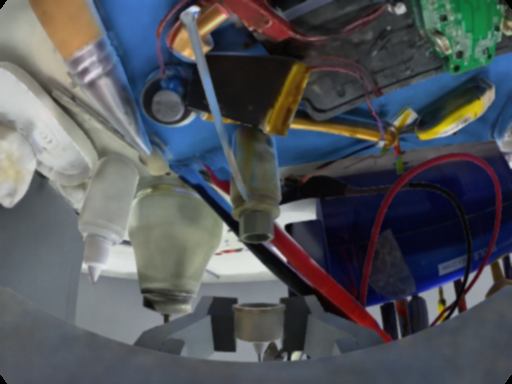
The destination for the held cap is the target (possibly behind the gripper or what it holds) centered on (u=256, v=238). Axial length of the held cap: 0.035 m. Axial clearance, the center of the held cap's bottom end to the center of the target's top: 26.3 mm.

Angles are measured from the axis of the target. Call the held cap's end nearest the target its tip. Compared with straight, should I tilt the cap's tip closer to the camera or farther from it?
Farther from the camera.
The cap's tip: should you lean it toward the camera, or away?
away
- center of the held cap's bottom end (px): (258, 305)
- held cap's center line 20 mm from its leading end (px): (259, 354)
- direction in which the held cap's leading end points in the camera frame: [-0.01, -0.92, 0.39]
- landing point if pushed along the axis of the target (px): (256, 239)
